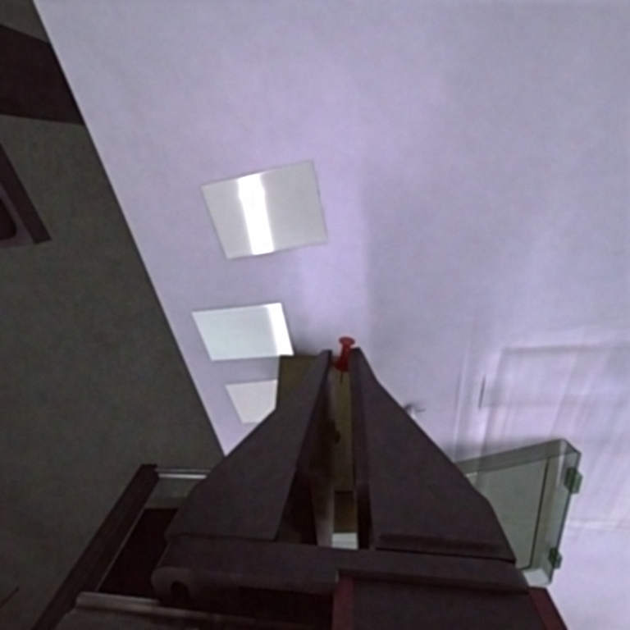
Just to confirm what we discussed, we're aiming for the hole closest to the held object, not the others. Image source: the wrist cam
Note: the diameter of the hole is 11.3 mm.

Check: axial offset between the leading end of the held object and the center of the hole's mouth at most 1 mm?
No

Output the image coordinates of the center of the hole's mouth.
(329, 435)

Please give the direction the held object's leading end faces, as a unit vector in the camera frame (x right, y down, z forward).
[-0.08, 0.91, 0.40]

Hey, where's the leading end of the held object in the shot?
(340, 384)

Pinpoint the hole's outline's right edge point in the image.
(340, 437)

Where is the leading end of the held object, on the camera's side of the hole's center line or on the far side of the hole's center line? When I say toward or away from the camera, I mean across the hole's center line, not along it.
Far side

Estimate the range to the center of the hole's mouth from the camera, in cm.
15.3 cm

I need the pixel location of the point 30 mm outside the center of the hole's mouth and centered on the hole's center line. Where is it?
(335, 388)

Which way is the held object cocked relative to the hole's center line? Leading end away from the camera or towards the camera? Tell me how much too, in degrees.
4.8° towards

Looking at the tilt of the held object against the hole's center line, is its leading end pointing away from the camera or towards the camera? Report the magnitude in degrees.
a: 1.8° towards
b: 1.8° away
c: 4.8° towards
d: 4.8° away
c

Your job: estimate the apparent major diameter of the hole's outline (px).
24

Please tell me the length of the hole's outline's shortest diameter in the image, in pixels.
19

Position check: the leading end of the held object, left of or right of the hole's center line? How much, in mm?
2.0 mm right

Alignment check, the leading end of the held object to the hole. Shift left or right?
Left

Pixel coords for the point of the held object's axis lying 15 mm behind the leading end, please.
(345, 355)

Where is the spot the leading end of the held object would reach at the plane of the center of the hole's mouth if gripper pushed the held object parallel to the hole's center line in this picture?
(333, 433)

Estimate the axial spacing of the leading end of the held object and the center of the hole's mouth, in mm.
31.0

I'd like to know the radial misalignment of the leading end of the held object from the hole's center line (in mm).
2.5
